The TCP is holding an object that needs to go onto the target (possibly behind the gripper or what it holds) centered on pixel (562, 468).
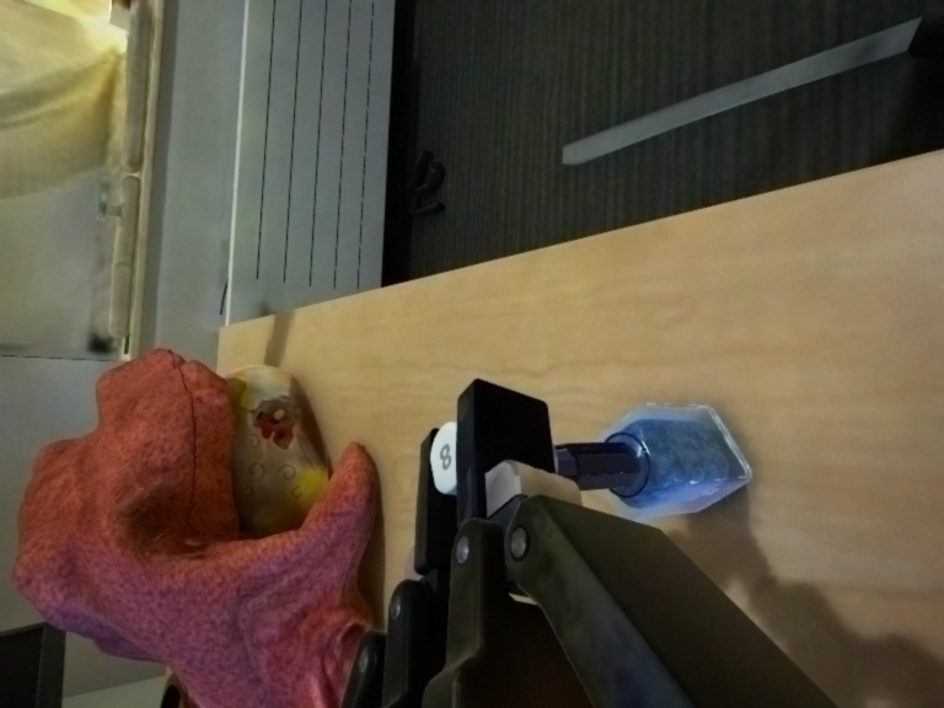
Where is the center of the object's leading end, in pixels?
(536, 466)

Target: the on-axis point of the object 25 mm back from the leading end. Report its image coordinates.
(455, 457)

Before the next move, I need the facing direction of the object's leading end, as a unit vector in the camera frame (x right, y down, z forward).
[0.85, 0.18, 0.50]

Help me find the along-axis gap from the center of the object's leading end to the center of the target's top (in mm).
8 mm

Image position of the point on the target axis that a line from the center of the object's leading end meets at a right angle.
(540, 469)

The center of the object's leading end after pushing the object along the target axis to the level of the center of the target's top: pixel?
(558, 465)

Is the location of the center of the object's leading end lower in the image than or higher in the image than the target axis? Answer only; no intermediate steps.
higher

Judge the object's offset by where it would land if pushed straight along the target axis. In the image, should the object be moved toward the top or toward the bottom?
Bottom

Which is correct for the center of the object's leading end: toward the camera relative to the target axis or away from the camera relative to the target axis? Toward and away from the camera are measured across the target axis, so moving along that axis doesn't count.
away

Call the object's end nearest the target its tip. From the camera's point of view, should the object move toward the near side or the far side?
Toward the near side.

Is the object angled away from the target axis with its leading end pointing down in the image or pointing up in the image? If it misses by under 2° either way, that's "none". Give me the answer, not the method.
down

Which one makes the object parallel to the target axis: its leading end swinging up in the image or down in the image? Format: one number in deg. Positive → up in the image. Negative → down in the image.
7

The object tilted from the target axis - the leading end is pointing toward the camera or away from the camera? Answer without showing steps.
toward

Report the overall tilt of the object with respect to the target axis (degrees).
8°
